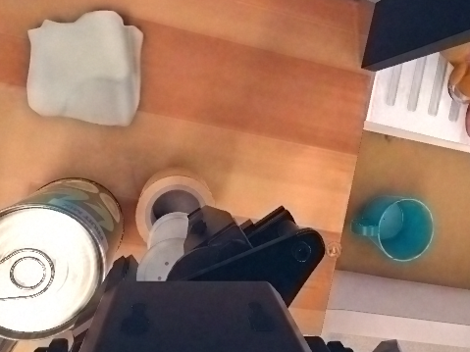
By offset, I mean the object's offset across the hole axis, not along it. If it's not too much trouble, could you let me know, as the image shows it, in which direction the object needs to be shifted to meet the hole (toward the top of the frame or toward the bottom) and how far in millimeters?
Toward the top of the frame, 6 mm
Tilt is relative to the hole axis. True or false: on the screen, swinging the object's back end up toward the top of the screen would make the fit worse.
True
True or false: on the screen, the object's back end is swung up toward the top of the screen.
True
